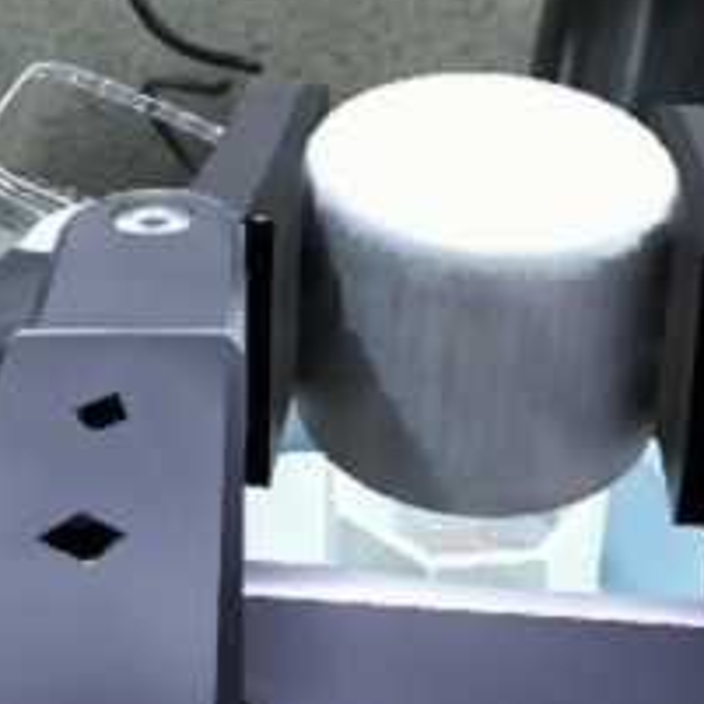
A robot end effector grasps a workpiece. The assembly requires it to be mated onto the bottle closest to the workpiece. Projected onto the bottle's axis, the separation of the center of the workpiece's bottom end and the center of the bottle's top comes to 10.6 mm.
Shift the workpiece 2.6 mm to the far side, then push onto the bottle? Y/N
Yes. It's already straight, so go ahead.
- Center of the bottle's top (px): [465, 460]
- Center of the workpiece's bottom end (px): [474, 388]
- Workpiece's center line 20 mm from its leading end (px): [491, 194]
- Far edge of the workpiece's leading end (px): [482, 281]
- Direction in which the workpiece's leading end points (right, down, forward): [-0.06, 0.91, 0.42]
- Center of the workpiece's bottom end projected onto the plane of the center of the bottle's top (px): [467, 480]
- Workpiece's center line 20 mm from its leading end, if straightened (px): [489, 193]
